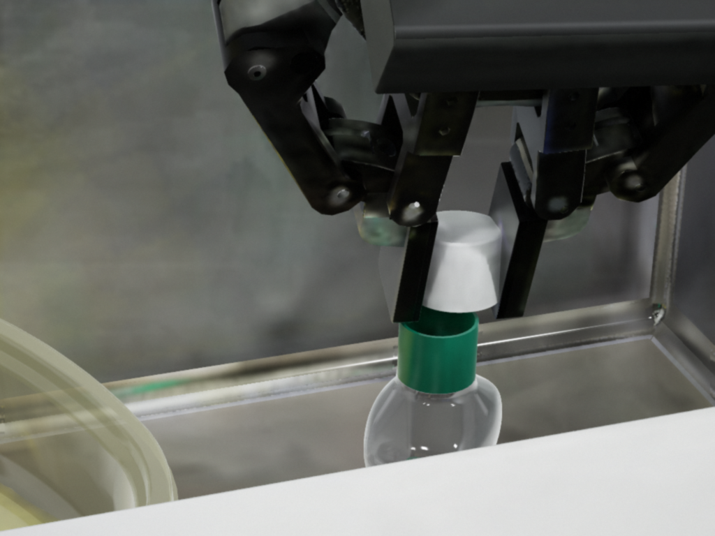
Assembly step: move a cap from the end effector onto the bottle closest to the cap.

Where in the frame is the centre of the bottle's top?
(438, 318)
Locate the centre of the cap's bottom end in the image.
(456, 294)
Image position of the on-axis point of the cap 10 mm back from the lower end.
(457, 258)
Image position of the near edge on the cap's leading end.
(455, 313)
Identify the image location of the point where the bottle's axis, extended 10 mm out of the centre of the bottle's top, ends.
(440, 283)
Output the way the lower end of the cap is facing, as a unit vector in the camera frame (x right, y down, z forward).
[-0.02, 0.92, 0.40]
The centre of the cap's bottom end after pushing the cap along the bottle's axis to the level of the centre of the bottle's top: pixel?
(455, 309)
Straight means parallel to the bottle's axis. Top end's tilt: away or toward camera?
away
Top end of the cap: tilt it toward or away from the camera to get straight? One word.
toward
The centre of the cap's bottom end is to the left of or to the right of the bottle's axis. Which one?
Right
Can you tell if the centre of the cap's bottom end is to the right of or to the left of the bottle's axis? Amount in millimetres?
4.0 mm right
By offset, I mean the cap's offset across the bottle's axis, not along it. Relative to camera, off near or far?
Far
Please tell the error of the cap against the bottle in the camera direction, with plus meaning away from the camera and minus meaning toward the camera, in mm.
+5.1 mm
